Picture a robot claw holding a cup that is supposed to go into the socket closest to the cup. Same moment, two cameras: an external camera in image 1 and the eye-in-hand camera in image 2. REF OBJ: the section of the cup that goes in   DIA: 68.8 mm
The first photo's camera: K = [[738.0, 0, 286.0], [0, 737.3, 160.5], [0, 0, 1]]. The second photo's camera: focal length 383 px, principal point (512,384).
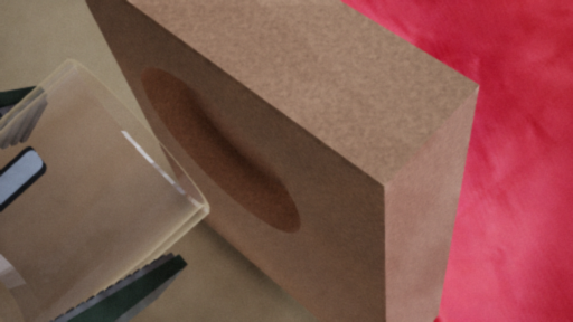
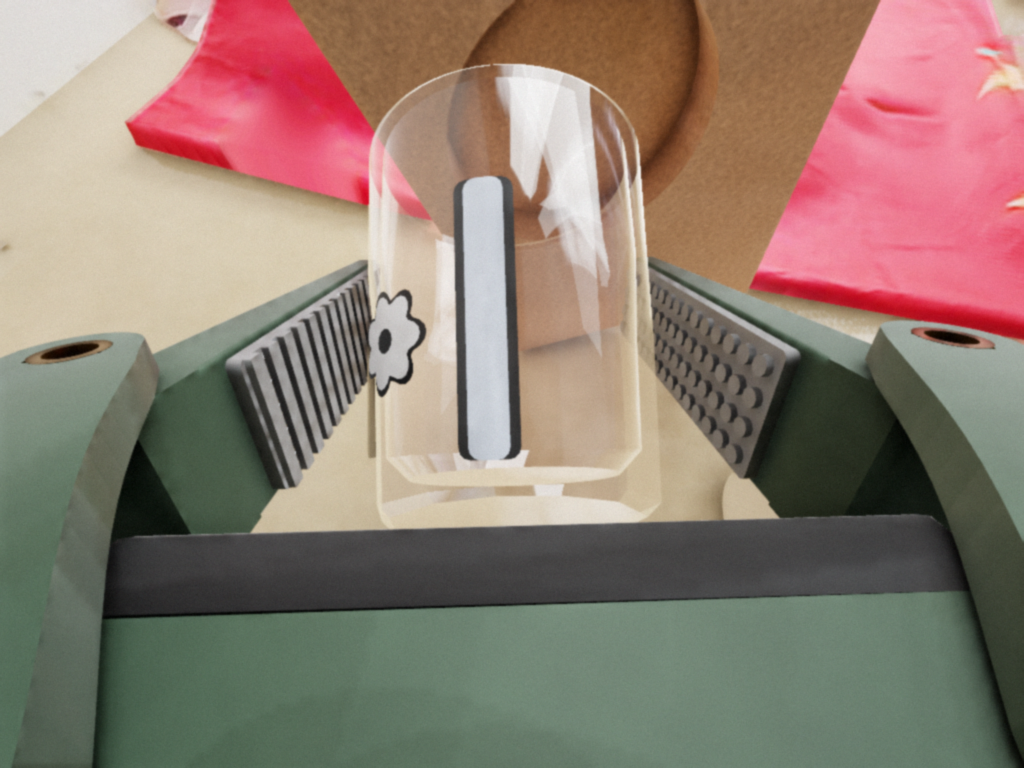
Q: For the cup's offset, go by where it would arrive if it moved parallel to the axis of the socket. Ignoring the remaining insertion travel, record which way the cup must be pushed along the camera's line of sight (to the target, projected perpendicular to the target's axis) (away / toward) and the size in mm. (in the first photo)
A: Toward, 6.2 mm
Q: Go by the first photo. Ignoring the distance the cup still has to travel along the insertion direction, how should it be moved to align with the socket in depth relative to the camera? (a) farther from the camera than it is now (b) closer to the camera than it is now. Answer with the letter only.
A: b
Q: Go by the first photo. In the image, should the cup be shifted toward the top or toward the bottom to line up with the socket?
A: Toward the bottom
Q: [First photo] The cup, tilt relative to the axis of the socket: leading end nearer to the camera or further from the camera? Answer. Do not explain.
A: Nearer
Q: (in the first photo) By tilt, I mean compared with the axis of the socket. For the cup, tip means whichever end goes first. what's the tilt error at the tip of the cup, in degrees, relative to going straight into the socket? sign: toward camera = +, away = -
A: +16°
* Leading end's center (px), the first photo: (143,134)
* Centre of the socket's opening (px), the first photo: (218,153)
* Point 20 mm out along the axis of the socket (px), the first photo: (175,194)
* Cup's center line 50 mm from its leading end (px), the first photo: (30,234)
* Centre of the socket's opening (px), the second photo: (578,144)
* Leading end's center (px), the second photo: (505,184)
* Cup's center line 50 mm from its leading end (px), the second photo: (511,366)
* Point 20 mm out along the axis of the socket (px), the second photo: (592,194)
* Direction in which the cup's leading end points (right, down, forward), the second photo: [-0.03, -0.99, 0.15]
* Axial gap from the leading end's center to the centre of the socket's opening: 13.2 mm
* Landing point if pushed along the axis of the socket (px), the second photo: (499,152)
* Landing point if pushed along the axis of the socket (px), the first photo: (171,109)
